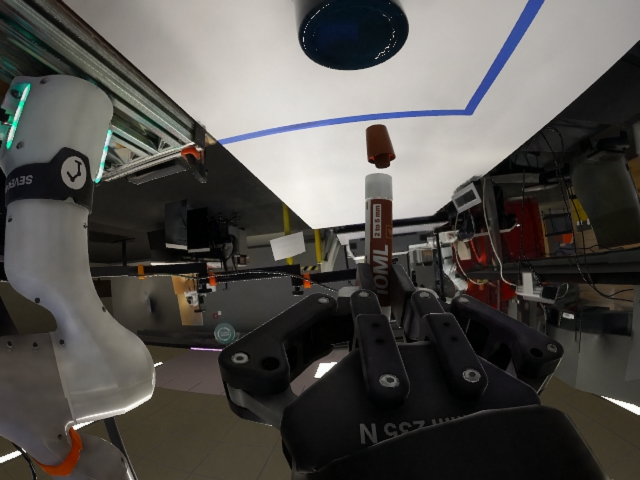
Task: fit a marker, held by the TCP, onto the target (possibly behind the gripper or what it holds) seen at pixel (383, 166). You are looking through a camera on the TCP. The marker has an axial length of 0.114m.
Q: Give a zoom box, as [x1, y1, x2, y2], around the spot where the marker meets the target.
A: [330, 150, 430, 250]
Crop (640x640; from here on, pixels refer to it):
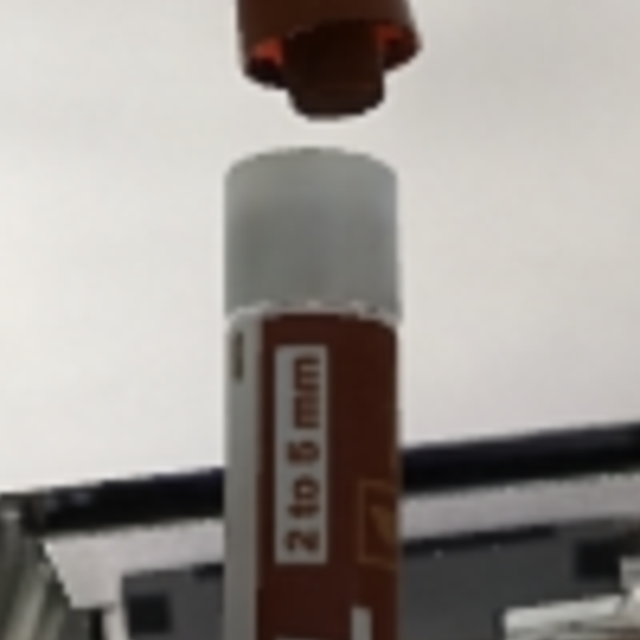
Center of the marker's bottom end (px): (310, 177)
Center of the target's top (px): (339, 105)
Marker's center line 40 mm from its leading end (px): (311, 566)
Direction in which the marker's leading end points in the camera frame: [0.04, -0.99, 0.13]
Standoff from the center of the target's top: 7.0 mm
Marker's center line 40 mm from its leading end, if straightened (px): (367, 565)
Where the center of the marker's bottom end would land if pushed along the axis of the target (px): (300, 113)

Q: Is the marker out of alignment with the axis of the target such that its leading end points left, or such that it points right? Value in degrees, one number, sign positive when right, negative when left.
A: 8

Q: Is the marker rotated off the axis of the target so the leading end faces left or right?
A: Right

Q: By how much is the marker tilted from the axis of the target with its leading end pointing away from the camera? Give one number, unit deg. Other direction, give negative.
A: 3
